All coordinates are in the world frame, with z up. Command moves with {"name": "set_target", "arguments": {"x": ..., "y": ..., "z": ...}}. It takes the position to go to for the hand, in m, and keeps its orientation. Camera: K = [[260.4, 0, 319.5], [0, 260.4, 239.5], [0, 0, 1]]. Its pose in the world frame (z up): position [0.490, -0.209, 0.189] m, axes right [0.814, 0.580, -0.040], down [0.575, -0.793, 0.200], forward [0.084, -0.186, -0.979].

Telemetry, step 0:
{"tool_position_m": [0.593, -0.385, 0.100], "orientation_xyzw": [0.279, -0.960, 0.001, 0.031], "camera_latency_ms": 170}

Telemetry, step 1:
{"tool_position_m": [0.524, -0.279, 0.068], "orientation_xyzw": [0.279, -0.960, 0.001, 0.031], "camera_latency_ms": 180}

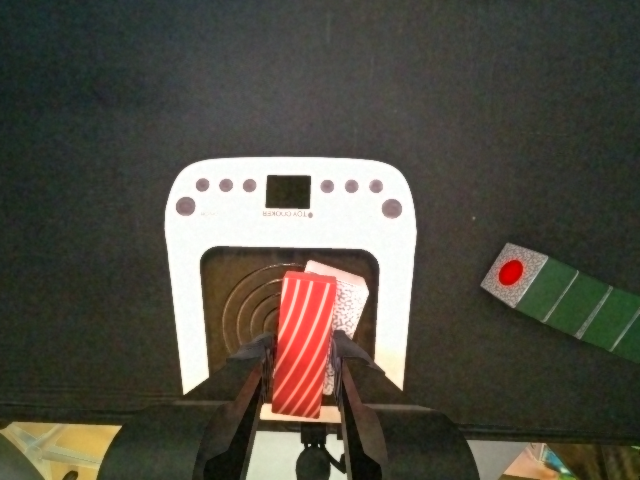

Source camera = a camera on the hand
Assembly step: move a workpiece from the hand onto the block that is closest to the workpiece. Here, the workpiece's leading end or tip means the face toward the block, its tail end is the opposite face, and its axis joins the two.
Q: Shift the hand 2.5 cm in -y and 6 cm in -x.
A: {"name": "set_target", "arguments": {"x": 0.464, "y": -0.304, "z": 0.068}}
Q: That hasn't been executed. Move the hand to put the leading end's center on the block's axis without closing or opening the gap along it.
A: {"name": "set_target", "arguments": {"x": 0.532, "y": -0.278, "z": 0.068}}
